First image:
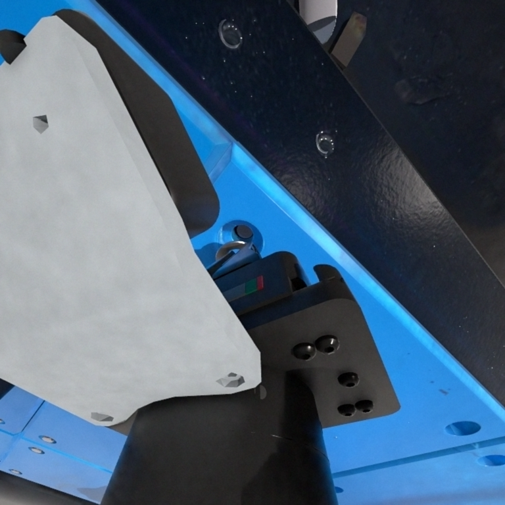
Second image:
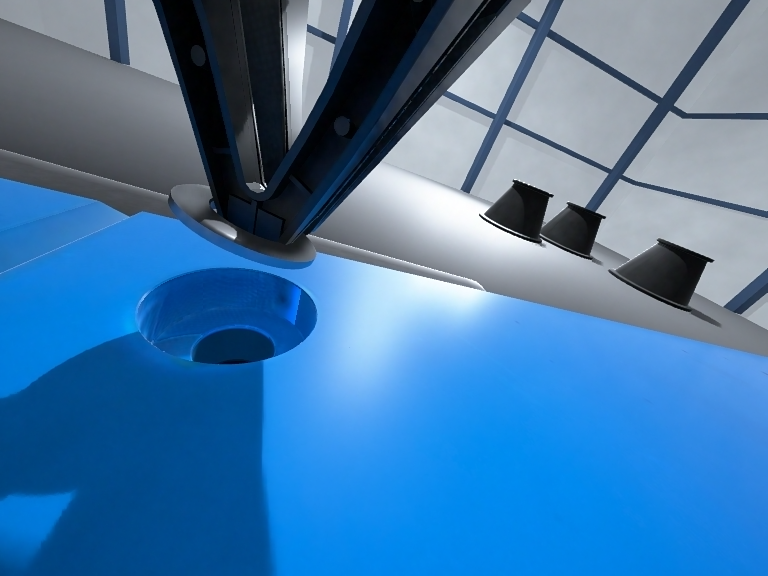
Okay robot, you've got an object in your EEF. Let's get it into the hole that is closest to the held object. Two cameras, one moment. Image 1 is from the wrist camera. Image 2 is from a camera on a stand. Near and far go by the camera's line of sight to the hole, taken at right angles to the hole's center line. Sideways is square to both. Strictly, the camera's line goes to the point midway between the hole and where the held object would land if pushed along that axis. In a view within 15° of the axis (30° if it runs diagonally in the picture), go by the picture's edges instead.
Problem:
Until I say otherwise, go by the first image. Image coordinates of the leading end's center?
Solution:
[235, 256]
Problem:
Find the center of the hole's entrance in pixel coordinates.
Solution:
[239, 242]
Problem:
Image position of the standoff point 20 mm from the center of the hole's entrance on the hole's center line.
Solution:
[235, 253]
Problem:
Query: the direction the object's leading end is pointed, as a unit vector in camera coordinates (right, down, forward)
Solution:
[-0.17, -0.55, 0.81]
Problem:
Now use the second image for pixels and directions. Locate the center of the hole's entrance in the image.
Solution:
[239, 305]
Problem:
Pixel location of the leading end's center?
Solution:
[250, 231]
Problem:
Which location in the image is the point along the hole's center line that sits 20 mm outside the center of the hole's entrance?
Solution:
[244, 235]
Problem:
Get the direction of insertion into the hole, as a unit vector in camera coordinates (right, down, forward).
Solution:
[-0.30, 0.84, 0.46]
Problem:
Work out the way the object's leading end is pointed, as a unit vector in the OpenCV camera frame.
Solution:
[-0.53, 0.80, 0.28]
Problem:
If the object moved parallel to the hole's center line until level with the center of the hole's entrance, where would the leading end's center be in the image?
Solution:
[243, 310]
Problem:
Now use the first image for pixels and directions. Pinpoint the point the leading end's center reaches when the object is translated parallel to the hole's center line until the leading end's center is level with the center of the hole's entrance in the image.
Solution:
[239, 244]
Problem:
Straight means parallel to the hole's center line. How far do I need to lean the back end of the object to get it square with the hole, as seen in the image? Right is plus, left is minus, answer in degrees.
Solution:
-17°
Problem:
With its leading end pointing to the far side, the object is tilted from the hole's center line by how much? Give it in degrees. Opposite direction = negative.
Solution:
0
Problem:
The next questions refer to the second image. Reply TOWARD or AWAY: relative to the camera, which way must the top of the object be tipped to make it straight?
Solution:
TOWARD
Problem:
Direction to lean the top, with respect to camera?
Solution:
Toward the camera.
